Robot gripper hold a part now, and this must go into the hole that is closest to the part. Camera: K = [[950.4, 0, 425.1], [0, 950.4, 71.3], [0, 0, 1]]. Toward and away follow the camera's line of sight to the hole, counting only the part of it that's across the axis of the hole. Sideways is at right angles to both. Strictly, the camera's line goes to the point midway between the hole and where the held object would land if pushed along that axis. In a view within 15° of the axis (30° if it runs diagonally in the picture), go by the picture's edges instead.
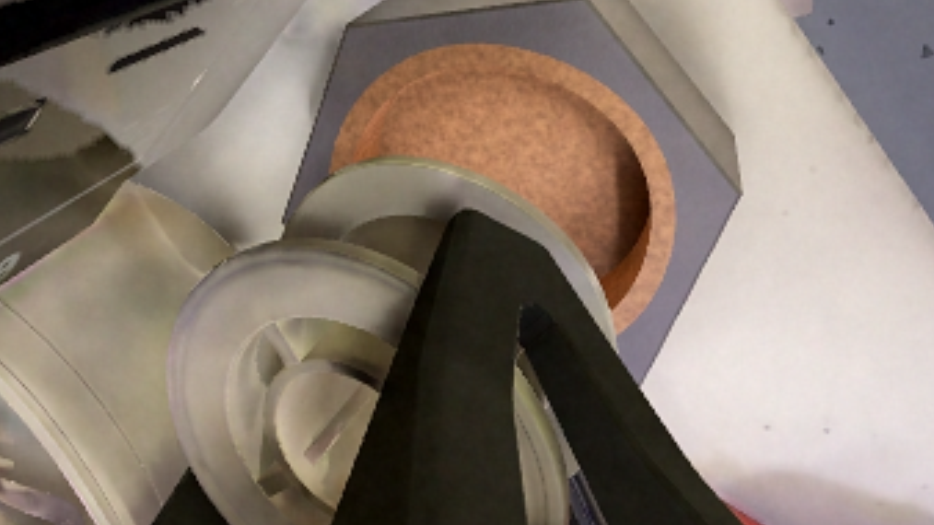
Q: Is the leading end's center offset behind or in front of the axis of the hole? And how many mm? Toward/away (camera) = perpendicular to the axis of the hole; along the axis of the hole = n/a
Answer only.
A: Behind, 3.9 mm

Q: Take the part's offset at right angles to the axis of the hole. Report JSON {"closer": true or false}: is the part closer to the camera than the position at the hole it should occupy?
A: {"closer": false}

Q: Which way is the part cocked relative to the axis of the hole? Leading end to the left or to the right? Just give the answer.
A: Right

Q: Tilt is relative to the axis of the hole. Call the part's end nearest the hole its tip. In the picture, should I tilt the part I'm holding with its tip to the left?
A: Yes
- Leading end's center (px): x=435, y=328
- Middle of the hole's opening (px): x=494, y=210
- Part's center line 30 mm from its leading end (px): x=341, y=440
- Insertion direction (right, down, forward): [0.26, -0.27, 0.93]
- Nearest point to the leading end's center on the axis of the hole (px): x=447, y=310
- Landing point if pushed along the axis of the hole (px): x=484, y=225
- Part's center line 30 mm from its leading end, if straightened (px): x=378, y=450
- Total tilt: 10 deg
